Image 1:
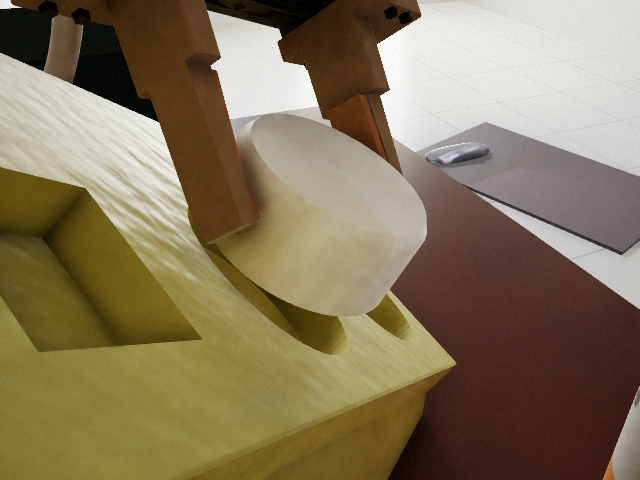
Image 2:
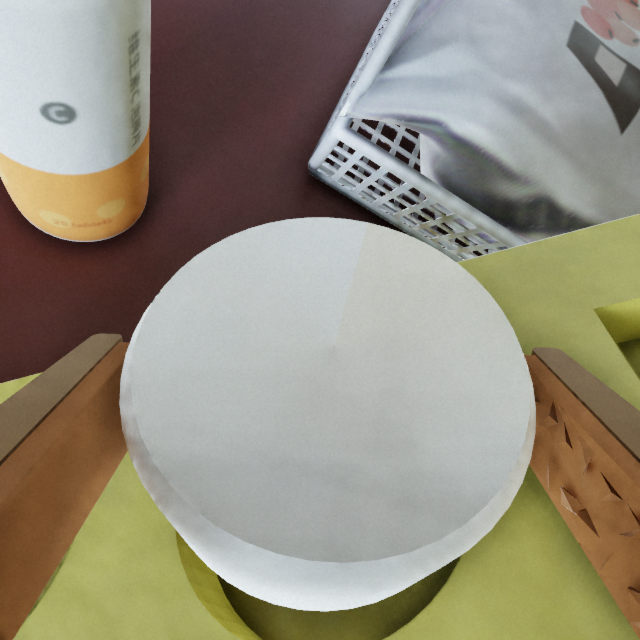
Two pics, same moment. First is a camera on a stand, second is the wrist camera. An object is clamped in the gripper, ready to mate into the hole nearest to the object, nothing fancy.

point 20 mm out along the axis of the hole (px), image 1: [322, 221]
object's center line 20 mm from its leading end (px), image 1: [334, 181]
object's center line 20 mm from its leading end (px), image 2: [332, 359]
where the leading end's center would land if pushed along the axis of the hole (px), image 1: [265, 277]
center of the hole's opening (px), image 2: [314, 466]
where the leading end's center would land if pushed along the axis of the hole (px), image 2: [340, 454]
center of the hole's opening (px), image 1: [270, 274]
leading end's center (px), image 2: [321, 424]
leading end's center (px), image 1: [297, 243]
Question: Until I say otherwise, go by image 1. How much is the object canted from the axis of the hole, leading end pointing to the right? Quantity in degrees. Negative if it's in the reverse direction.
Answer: 11.2
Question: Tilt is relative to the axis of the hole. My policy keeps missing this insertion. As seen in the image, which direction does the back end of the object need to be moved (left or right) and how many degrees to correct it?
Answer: Right, 11.2 degrees
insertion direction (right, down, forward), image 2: [0.29, 0.62, 0.73]
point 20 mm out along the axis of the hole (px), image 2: [275, 415]
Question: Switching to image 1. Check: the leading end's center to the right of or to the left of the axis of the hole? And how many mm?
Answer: left, 0.6 mm
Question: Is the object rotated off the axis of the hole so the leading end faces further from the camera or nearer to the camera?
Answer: further
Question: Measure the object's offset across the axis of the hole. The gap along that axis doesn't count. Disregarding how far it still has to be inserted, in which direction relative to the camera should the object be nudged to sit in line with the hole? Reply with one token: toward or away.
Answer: away
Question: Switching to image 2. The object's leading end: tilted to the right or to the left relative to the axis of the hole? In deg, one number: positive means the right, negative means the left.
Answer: -20.7
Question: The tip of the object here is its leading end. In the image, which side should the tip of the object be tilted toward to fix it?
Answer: Right
